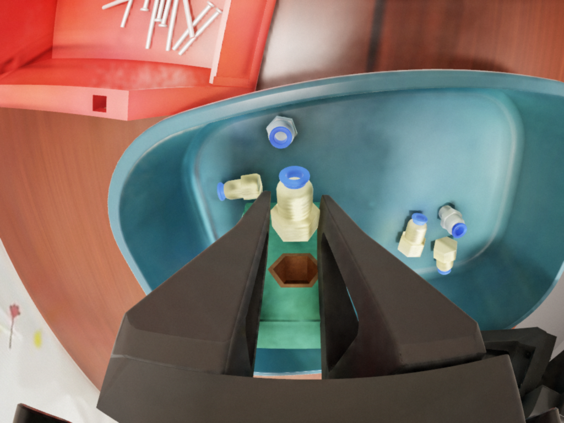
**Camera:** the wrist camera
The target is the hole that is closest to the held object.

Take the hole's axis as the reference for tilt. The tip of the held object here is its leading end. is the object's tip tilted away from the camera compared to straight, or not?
yes
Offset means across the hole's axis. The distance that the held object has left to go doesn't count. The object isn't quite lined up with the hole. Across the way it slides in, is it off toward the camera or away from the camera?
away
